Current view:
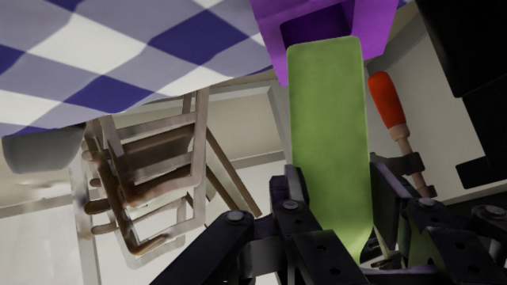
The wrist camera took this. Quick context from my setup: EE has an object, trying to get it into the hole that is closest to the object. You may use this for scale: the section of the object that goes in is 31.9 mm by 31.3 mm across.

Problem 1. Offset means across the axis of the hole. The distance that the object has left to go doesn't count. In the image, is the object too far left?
No
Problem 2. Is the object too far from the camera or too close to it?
Too close to the camera, by 1.8 mm.
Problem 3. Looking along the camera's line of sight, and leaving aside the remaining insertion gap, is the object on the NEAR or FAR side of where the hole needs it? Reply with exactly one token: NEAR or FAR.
NEAR
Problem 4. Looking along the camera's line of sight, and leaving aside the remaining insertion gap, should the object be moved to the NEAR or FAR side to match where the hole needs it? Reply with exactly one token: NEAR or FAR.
FAR
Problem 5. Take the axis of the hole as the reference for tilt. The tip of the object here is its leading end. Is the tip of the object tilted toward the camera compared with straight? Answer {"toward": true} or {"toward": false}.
{"toward": true}
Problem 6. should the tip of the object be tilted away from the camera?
yes
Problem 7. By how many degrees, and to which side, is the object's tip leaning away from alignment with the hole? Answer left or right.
14 degrees, right
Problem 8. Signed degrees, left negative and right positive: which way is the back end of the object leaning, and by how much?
-14°
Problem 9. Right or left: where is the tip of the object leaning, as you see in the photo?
right
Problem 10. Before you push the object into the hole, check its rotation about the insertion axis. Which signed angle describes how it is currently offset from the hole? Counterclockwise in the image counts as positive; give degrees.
+9°
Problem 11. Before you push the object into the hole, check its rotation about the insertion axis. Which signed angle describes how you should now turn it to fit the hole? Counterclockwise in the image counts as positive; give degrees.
-9°
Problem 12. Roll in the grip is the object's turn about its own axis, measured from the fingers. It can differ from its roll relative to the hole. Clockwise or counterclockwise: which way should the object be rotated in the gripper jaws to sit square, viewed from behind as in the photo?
Clockwise
